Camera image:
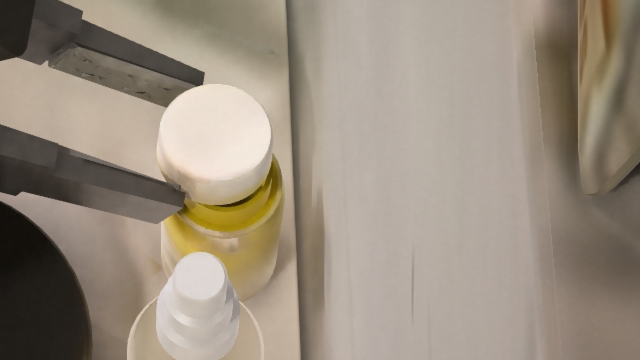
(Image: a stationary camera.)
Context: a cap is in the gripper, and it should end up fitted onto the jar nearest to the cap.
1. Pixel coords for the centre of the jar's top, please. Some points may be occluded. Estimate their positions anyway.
[225, 167]

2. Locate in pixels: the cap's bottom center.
[214, 155]

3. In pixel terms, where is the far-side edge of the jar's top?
[229, 123]

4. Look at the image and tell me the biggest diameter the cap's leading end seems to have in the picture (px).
116 px

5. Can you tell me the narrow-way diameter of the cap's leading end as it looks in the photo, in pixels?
102 px

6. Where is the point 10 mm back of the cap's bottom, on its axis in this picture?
[216, 138]

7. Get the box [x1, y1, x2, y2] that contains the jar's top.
[178, 124, 272, 211]

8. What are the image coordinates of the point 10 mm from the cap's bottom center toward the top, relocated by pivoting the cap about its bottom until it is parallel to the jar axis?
[215, 142]

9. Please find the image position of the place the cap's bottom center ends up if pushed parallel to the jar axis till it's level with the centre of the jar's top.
[213, 162]

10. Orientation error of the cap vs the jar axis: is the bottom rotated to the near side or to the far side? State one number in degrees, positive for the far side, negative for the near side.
-6

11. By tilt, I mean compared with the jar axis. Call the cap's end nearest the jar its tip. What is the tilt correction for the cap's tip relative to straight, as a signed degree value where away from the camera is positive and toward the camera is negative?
+6°

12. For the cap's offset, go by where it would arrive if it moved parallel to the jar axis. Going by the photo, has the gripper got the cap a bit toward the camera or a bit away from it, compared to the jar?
A bit away from the camera, 1.2 mm.

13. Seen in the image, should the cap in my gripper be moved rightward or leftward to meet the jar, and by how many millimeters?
Rightward, 3.4 mm

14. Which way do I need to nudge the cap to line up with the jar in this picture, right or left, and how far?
Right, 3.4 mm
